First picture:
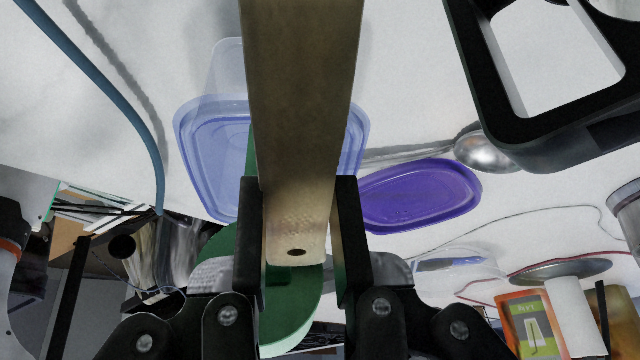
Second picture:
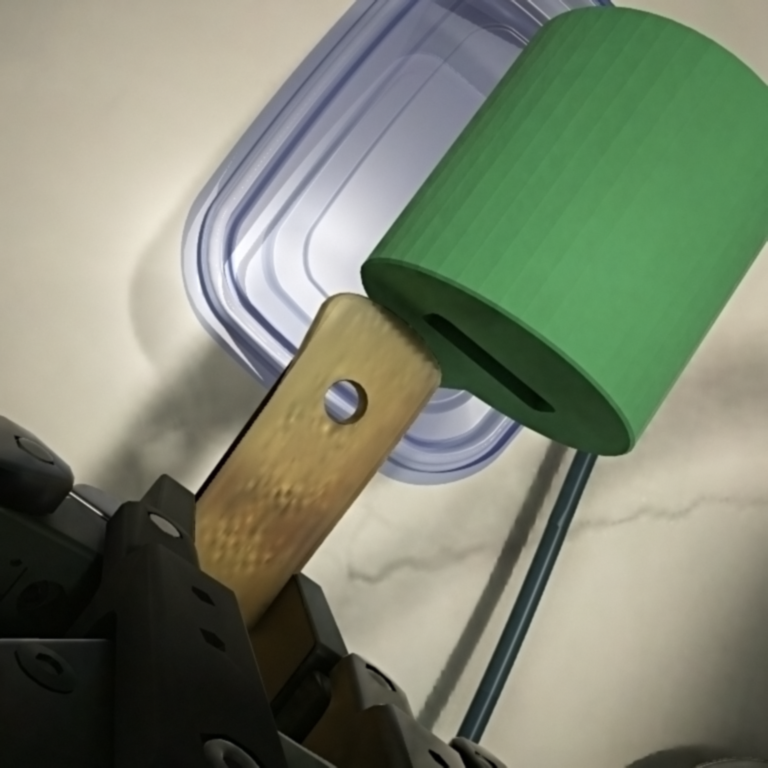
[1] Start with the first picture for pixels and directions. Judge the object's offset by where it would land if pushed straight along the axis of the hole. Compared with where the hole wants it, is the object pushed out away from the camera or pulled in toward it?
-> Pushed out

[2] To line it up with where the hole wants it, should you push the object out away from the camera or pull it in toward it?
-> Pull in

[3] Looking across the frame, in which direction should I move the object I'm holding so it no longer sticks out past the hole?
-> To the left.

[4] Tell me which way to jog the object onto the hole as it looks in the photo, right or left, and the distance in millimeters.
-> Left, 18.2 millimeters

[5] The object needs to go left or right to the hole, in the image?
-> Left

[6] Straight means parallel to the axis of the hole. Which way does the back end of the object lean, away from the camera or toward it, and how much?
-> Away from the camera, 3 degrees.
